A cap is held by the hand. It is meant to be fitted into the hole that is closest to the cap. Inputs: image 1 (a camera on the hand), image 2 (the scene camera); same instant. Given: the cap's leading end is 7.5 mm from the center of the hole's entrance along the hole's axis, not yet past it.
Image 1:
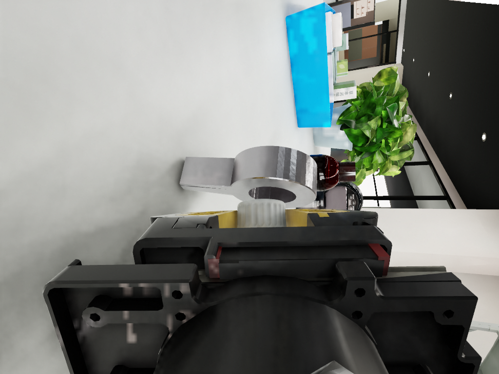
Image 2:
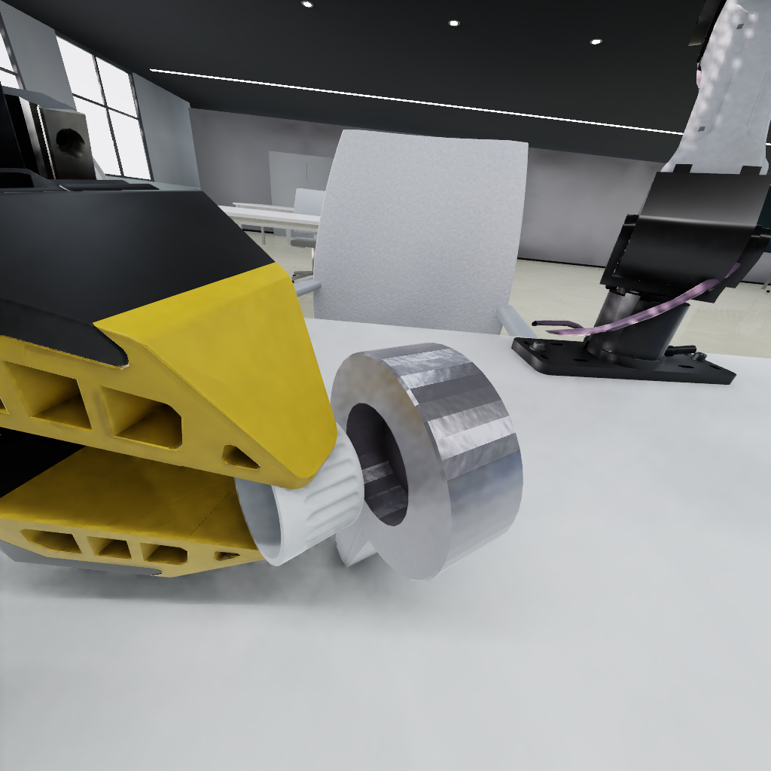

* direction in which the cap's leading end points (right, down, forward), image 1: [-0.02, -0.97, 0.25]
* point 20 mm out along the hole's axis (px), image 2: (292, 490)
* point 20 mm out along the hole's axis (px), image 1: (269, 226)
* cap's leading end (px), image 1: (261, 203)
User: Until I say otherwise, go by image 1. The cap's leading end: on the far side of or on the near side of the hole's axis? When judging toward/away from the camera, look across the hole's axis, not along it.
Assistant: near side
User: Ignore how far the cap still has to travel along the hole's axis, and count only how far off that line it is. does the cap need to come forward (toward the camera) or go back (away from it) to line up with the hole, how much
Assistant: back, 5.5 mm
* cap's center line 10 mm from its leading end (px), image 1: (261, 219)
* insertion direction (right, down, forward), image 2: [0.85, -0.18, 0.49]
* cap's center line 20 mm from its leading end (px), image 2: (254, 497)
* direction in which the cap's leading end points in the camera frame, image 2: [0.75, -0.17, 0.64]
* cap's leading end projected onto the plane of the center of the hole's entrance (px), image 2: (358, 458)
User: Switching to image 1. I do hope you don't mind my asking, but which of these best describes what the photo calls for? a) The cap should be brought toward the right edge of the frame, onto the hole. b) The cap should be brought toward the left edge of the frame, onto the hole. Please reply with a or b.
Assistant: a
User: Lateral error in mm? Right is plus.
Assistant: -6.2 mm
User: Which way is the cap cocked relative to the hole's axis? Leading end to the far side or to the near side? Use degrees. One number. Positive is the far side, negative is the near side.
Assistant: -7
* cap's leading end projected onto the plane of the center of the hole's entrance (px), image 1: (262, 191)
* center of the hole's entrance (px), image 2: (372, 463)
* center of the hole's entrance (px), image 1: (272, 195)
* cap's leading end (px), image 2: (332, 467)
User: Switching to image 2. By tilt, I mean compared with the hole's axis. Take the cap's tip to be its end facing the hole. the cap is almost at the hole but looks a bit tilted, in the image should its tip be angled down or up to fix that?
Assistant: its tip should be angled down.
